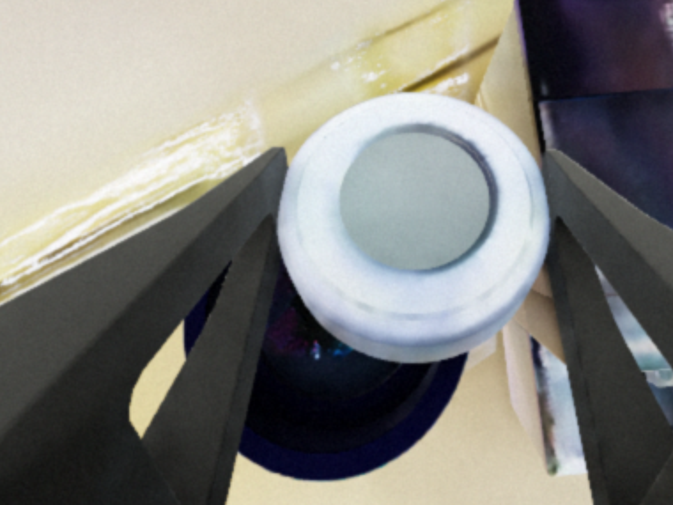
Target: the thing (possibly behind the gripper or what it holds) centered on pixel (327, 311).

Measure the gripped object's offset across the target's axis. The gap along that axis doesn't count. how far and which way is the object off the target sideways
22.2 mm right
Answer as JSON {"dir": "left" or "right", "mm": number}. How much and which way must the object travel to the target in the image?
{"dir": "left", "mm": 22.2}
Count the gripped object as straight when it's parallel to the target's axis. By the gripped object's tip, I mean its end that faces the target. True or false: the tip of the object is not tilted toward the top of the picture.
True
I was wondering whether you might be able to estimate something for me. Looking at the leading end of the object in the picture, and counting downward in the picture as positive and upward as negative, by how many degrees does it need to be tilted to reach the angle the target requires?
-23.4°
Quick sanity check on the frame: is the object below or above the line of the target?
Above
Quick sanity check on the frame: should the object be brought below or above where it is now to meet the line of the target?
Below
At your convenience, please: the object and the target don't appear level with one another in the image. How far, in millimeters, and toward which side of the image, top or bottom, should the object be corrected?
Toward the bottom, 21.3 mm
